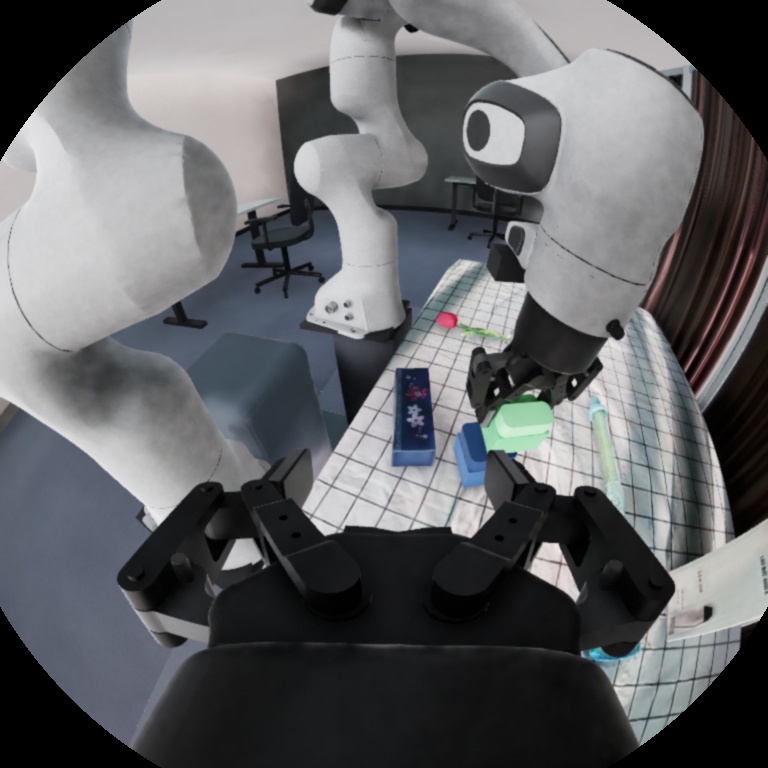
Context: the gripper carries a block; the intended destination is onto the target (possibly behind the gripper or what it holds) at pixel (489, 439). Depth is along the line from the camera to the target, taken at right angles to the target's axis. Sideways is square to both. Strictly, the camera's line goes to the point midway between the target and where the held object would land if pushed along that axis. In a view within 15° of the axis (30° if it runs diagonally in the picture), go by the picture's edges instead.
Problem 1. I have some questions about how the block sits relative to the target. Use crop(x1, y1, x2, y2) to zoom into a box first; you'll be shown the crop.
crop(420, 350, 580, 510)
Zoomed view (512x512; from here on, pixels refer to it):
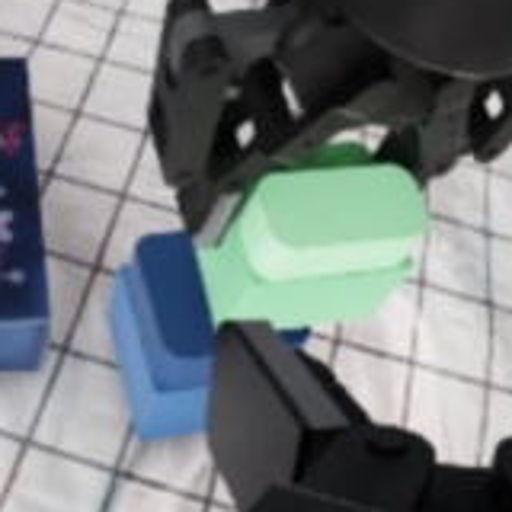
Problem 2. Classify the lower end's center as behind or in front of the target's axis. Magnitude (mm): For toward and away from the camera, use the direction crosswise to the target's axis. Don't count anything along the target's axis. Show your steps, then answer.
Lower end at (275, 252), target at (222, 287)
Gap along the axis ≈ 19.2 mm
Pushed straight on, it lands at (262, 283)
Its miss has a component of 17.6 px away from the viewer
Scale that way ≈ 2.02 px/mm
Offset = 17.6 / 2.02 = 8.7 mm
Final answer: Behind, 8.7 mm
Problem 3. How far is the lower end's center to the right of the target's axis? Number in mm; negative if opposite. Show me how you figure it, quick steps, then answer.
Lower end at (275, 252), target at (222, 287)
Gap along the axis ≈ 19.2 mm
Pushed straight on, it lands at (262, 283)
Its miss has a component of 36.2 px to the right
Scale that way ≈ 2.57 px/mm
Offset = 36.2 / 2.57 = 14.1 mm
Final answer: 14.1
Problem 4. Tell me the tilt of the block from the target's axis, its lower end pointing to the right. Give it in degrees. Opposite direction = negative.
-7
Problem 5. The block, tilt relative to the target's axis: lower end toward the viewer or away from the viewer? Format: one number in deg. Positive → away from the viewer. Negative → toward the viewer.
7
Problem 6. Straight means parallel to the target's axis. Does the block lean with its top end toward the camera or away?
toward
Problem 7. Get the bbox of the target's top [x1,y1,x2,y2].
[129, 219, 318, 363]
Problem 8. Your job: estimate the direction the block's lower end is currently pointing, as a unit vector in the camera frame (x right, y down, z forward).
[0.00, 0.61, 0.79]
